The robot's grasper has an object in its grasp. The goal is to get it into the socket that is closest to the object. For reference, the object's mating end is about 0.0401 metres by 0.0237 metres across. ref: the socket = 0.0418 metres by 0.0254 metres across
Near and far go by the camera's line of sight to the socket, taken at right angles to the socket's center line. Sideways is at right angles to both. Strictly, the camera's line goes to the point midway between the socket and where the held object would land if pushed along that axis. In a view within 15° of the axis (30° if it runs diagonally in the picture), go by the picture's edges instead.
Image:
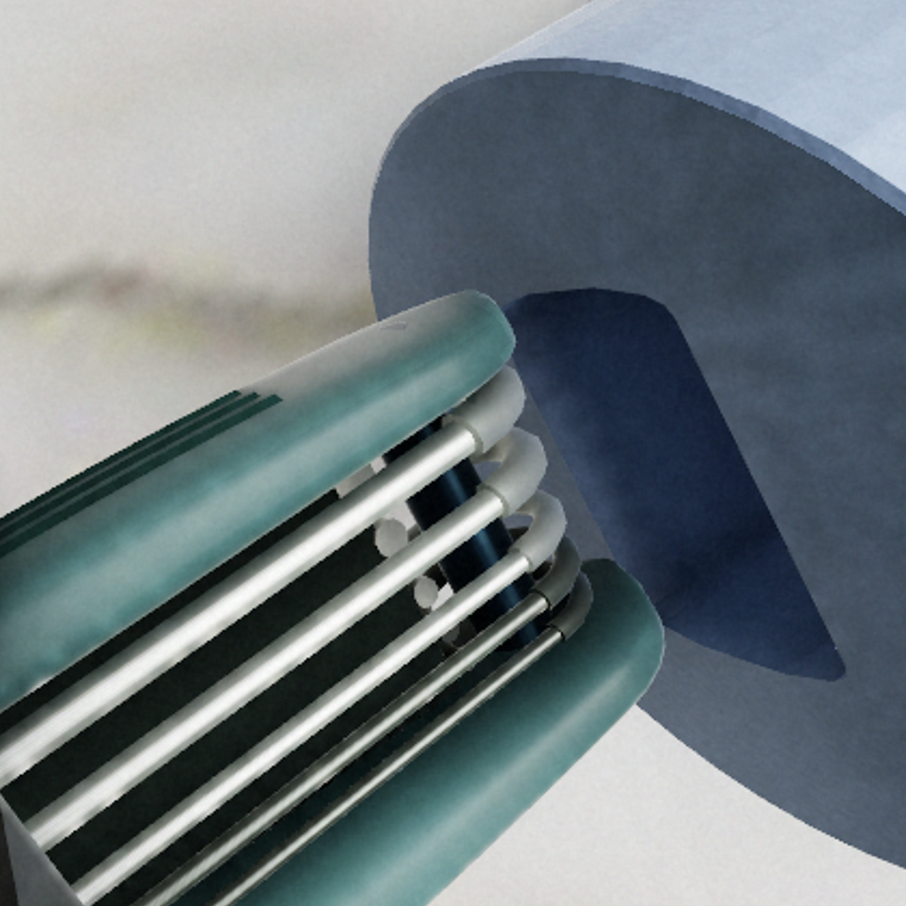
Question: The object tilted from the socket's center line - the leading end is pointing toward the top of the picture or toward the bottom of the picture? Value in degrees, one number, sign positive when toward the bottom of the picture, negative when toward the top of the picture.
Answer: 0

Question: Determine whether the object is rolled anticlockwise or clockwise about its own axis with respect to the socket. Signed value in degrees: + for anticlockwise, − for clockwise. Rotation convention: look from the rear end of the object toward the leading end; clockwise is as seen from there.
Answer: -1

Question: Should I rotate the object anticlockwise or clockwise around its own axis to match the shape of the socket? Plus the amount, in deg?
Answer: 1° anticlockwise

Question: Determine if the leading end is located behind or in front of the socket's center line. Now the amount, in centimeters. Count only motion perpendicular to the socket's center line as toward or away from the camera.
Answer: 0.68 cm in front

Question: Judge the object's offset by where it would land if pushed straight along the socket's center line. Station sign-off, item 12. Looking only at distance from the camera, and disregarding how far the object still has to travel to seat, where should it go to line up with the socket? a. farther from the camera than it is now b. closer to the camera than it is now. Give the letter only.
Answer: a

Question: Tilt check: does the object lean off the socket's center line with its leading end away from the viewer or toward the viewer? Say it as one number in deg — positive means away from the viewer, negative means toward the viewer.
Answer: 0

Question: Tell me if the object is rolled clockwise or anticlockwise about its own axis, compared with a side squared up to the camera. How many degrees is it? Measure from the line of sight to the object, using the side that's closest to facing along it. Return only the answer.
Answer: 25° clockwise

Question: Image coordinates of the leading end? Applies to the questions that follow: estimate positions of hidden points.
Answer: (553, 452)

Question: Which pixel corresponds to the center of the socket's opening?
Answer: (653, 479)

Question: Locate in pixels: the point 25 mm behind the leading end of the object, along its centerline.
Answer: (336, 604)

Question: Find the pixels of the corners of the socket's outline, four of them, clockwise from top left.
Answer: (481, 298), (656, 281), (862, 700), (650, 628)

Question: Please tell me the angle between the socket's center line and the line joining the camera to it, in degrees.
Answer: 59

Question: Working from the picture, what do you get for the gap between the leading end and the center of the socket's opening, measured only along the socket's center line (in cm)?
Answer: 0.99

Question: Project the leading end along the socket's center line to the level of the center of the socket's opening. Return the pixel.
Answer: (632, 397)

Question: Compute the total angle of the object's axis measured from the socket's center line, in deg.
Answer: 0
